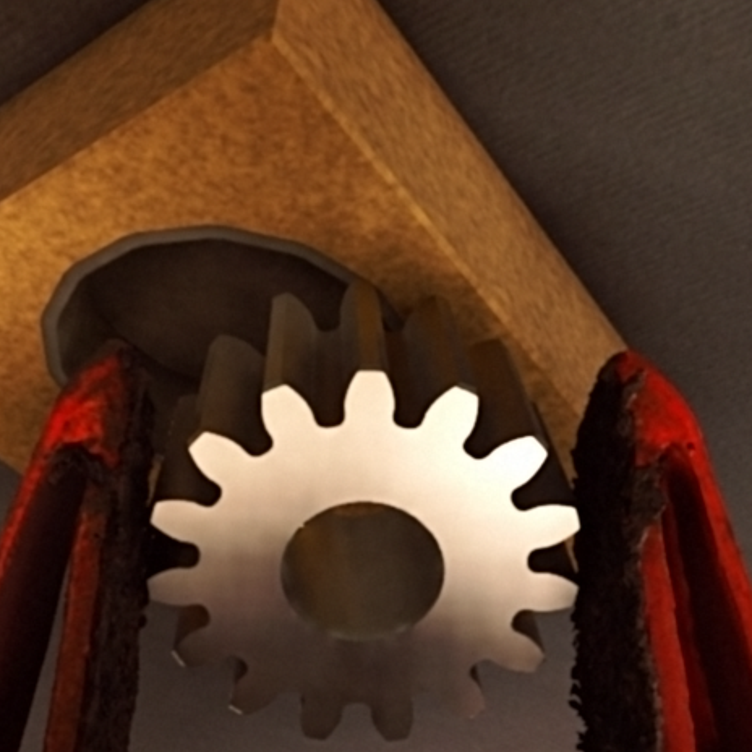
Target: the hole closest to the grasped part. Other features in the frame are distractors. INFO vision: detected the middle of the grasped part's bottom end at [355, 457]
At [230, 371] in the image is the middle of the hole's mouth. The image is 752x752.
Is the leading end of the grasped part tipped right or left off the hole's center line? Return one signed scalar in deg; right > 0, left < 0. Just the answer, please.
-2
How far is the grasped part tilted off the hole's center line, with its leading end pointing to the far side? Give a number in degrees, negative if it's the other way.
27
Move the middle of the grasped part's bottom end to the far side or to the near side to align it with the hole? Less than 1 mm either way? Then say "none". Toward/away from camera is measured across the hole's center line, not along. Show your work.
Leading end at [355, 457], hole at [230, 371]
Gap along the axis ≈ 13.2 mm
Pushed straight in, it lands at [363, 370]
Its miss has a component of 18.8 px to the near side
Scale that way ≈ 5.32 px/mm
Offset = 18.8 / 5.32 = 3.5 mm
Answer: far side
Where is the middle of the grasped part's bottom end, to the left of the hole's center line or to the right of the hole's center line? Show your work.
Leading end at [355, 457], hole at [230, 371]
Gap along the axis ≈ 13.2 mm
Pushed straight in, it lands at [363, 370]
Its miss has a component of 131.5 px right
Scale that way ≈ 8.13 px/mm
Offset = 131.5 / 8.13 = 16.2 mm
Answer: right
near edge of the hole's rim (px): [239, 240]
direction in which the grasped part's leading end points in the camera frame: [0.02, -0.47, 0.88]
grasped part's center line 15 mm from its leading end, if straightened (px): [344, 568]
